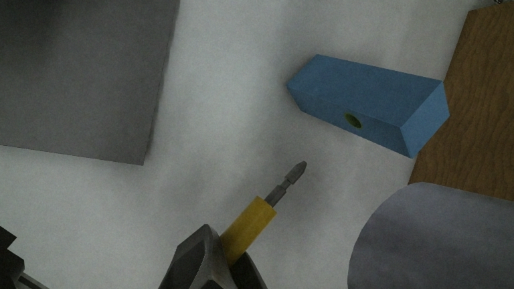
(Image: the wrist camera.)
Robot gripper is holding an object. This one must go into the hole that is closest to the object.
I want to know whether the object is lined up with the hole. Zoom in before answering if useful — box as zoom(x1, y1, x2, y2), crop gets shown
zoom(260, 70, 420, 230)
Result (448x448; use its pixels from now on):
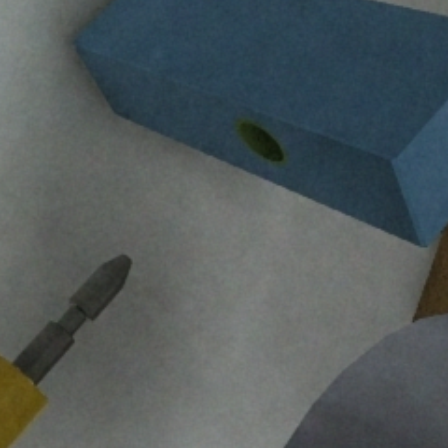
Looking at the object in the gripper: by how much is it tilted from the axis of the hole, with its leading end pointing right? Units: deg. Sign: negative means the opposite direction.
-1
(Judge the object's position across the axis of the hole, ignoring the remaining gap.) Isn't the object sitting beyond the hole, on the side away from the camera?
Yes
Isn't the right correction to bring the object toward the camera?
Yes
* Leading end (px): (127, 257)
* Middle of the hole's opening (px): (261, 142)
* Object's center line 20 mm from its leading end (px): (56, 337)
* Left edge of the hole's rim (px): (240, 124)
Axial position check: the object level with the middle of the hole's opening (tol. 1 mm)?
No
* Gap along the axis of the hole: 31.5 mm
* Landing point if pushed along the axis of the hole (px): (238, 138)
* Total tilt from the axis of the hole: 3°
